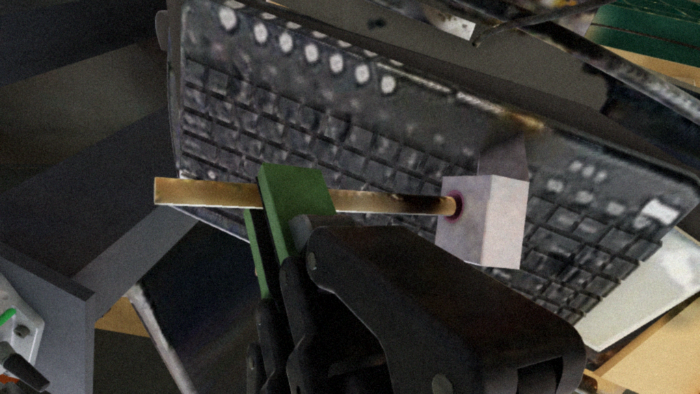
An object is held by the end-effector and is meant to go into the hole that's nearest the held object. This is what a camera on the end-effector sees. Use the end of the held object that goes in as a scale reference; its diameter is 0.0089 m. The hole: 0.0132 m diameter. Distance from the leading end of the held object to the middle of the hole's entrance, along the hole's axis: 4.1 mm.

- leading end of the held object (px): [449, 206]
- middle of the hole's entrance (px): [452, 206]
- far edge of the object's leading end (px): [443, 205]
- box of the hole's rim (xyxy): [444, 192, 462, 220]
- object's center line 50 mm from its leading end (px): [355, 201]
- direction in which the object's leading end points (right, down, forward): [0.87, 0.05, 0.48]
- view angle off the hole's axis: 51.8 degrees
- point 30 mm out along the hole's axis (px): [398, 197]
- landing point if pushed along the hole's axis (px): [456, 207]
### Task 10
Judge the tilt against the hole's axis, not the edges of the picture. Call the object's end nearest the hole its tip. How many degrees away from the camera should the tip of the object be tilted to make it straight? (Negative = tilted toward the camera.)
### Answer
-4.5°
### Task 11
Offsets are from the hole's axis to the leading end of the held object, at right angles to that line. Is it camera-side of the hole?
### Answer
Yes.
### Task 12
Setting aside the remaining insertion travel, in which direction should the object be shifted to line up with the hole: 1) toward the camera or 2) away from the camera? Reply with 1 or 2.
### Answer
2
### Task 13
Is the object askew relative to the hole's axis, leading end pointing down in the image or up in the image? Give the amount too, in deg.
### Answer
up, 4.6 degrees
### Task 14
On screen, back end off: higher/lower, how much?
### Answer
Lower, 4.6°
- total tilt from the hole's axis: 6.5 degrees
